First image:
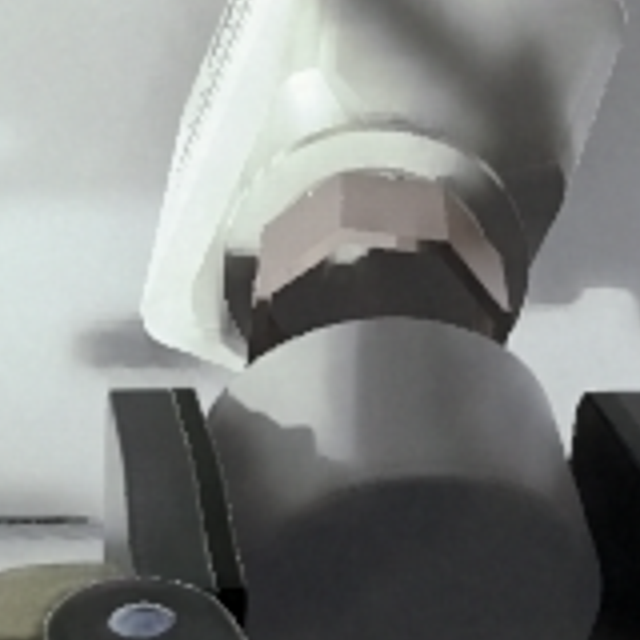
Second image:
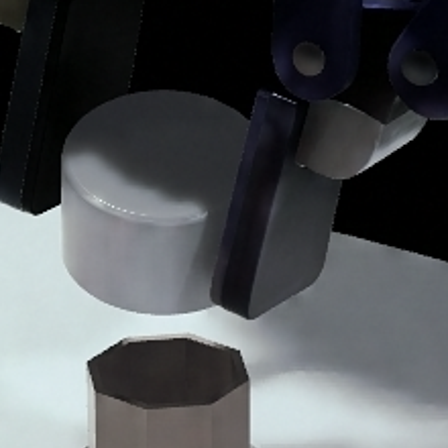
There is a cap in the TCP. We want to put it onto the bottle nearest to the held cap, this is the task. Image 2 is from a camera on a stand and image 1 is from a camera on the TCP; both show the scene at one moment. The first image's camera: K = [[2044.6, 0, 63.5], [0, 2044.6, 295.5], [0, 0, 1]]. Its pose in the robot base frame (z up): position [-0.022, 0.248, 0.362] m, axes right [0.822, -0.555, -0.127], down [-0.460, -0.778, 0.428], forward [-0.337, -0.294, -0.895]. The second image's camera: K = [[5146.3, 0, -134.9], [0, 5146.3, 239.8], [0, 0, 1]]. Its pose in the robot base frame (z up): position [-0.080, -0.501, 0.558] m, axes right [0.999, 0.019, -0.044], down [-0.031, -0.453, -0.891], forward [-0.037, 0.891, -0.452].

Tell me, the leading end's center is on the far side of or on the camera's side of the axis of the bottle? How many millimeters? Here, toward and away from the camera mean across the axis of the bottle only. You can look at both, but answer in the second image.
Far side, 0.5 mm
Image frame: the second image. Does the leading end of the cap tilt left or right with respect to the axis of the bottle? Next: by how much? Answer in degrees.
Left, 1 deg
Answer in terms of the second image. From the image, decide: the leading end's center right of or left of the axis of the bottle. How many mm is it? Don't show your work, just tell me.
Left, 0.2 mm
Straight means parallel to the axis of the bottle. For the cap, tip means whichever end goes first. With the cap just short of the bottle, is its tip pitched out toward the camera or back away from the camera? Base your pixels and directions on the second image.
Back away from the camera
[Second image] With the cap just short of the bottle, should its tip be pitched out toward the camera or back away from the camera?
Out toward the camera
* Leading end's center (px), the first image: (373, 460)
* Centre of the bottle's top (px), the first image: (375, 351)
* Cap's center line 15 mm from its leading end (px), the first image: (402, 591)
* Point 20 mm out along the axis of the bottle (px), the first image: (377, 460)
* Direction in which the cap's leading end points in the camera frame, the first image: [-0.03, -0.61, 0.79]
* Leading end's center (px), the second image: (163, 245)
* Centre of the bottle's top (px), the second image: (167, 370)
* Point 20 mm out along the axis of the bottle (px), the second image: (164, 250)
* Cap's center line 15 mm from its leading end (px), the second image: (163, 168)
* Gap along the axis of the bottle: 20.6 mm
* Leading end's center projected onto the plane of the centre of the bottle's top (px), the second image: (165, 368)
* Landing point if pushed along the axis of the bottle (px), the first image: (371, 348)
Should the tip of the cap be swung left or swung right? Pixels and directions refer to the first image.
It should be swung right.
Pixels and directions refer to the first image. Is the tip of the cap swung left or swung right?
It's swung left.
